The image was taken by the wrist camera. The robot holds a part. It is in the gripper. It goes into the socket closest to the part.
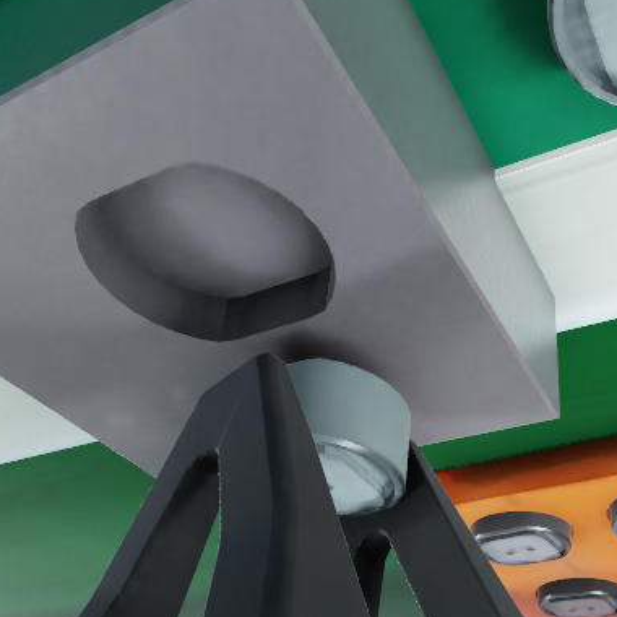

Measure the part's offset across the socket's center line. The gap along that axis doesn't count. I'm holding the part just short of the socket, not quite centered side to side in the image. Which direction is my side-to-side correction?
Leftward.
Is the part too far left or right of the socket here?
right
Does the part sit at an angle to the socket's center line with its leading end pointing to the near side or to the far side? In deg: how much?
1.3° to the near side
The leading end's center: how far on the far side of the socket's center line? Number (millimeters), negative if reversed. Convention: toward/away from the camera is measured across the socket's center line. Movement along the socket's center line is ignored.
19
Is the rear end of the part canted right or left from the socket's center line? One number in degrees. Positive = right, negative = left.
-0.4
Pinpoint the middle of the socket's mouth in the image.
(208, 264)
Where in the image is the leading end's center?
(317, 406)
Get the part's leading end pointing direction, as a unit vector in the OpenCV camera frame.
[0.09, -0.87, 0.48]
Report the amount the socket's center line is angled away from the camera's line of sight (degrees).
49.8
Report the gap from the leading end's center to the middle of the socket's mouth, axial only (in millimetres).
6
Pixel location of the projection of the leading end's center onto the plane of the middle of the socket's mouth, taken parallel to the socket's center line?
(321, 373)
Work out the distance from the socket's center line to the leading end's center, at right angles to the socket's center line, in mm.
26
